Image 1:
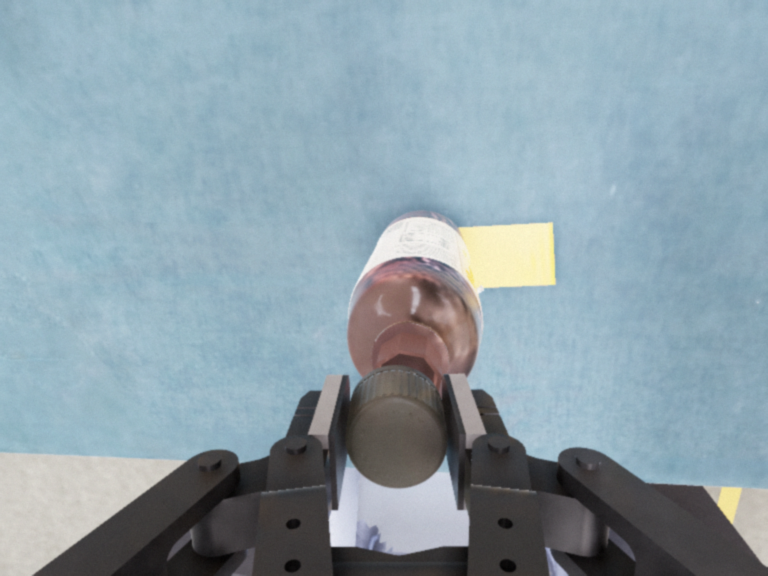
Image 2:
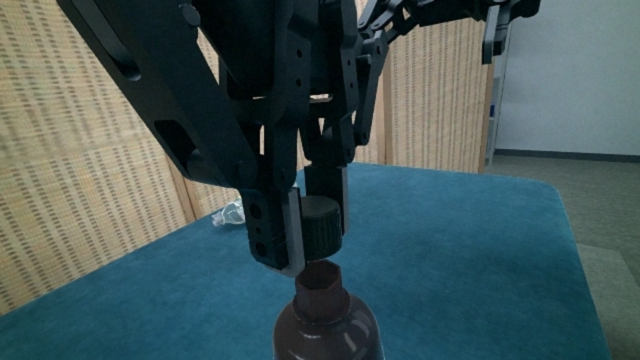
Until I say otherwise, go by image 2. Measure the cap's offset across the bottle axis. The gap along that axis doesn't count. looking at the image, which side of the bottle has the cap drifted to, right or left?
left
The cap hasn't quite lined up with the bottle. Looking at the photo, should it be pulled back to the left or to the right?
It should be pulled back to the right.
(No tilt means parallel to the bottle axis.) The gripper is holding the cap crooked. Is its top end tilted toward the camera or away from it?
away
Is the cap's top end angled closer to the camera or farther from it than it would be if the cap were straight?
It's angled farther from the camera.
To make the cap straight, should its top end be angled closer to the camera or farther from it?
It should be angled closer to the camera.
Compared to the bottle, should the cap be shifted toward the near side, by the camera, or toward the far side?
Toward the far side, 1.4 mm.
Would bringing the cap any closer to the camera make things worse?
Yes
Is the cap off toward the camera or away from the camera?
toward the camera
